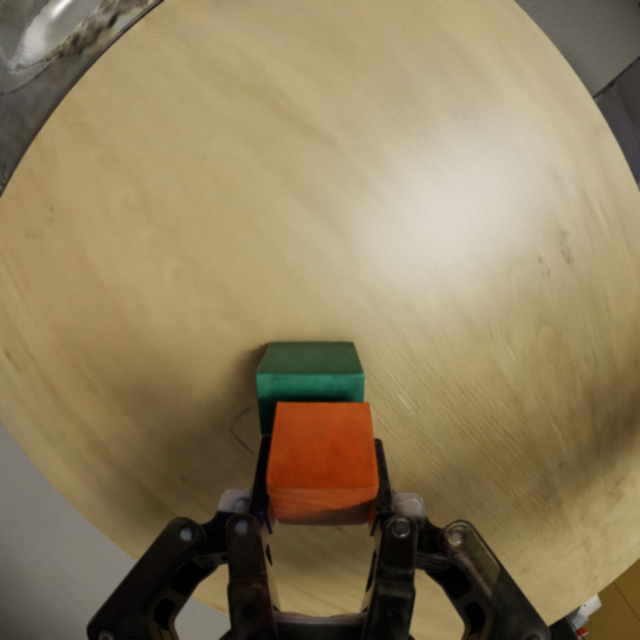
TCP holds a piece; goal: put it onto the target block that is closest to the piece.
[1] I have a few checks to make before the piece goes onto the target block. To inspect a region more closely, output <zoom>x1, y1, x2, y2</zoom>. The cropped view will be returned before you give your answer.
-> <zoom>170, 300, 410, 540</zoom>
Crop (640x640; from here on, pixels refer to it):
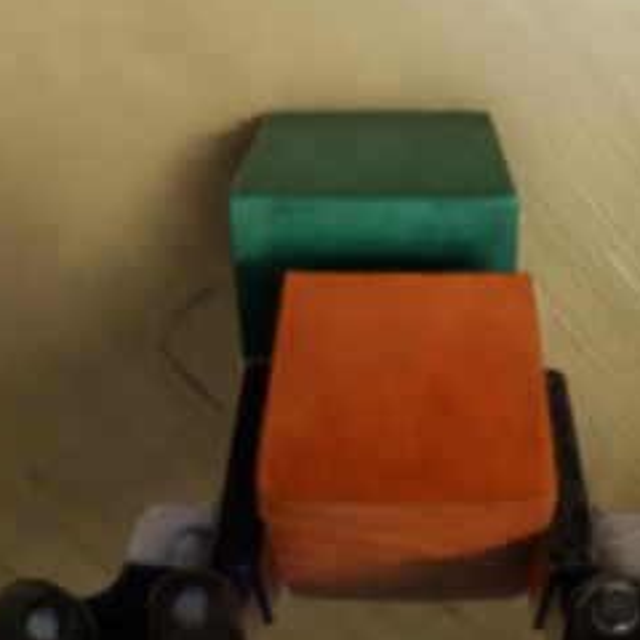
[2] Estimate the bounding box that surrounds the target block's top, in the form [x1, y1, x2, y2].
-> [224, 195, 522, 429]
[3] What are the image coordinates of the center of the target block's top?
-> [375, 324]
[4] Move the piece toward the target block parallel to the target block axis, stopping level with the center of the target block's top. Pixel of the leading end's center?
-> [408, 323]
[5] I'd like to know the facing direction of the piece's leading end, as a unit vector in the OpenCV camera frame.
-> [0.02, -0.54, 0.84]
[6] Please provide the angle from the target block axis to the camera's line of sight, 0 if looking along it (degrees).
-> 32
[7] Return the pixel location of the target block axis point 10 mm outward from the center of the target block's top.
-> [373, 355]
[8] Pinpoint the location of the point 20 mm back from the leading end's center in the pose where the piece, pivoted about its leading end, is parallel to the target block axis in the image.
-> [408, 418]
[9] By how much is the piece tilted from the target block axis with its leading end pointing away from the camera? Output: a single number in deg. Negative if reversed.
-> -19
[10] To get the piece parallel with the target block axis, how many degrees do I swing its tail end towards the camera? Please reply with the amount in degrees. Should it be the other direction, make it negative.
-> +19
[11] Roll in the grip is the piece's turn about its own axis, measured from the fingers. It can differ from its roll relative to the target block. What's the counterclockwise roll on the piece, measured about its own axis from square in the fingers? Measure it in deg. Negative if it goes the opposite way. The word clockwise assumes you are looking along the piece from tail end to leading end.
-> +1
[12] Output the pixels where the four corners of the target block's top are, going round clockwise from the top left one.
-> [224, 196], [522, 195], [508, 429], [249, 428]
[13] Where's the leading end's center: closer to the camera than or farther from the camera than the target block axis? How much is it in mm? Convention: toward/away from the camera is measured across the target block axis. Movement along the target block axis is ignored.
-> 0.4 mm closer
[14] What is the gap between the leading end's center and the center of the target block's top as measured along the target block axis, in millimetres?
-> 7.6
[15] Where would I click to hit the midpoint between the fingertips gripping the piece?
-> [407, 397]
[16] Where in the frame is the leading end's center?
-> [408, 346]
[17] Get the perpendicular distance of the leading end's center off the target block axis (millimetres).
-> 5.9
